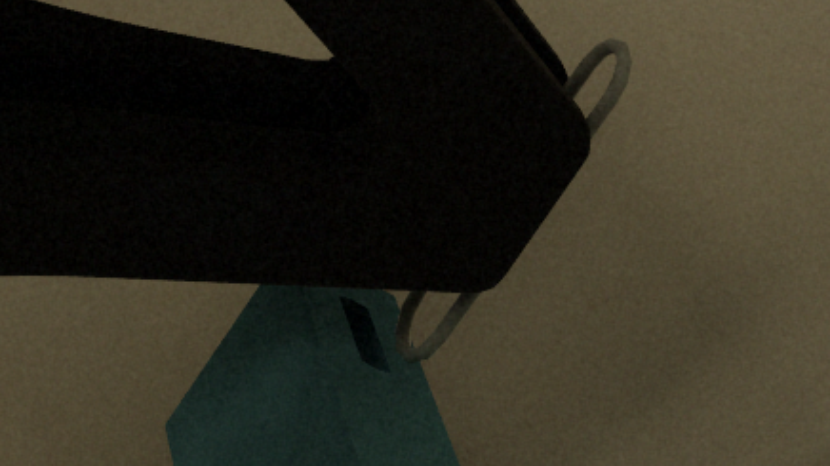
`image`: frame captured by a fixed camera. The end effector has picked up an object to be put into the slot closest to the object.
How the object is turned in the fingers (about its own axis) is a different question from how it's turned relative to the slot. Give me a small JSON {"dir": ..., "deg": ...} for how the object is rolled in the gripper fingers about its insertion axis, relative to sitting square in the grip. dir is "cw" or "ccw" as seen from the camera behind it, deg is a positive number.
{"dir": "ccw", "deg": 5}
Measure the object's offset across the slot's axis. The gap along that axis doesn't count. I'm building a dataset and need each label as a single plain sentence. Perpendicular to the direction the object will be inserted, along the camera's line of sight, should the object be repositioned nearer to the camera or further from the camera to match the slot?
It should be repositioned further from the camera.
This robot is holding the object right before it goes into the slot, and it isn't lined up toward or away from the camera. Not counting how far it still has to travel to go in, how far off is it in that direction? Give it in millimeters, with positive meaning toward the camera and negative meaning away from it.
+1.6 mm
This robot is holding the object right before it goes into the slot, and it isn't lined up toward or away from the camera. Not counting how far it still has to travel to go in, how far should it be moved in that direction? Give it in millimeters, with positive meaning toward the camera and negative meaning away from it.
-1.6 mm
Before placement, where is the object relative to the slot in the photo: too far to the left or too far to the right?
It's too far to the right.
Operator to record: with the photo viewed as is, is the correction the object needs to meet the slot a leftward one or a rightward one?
Leftward
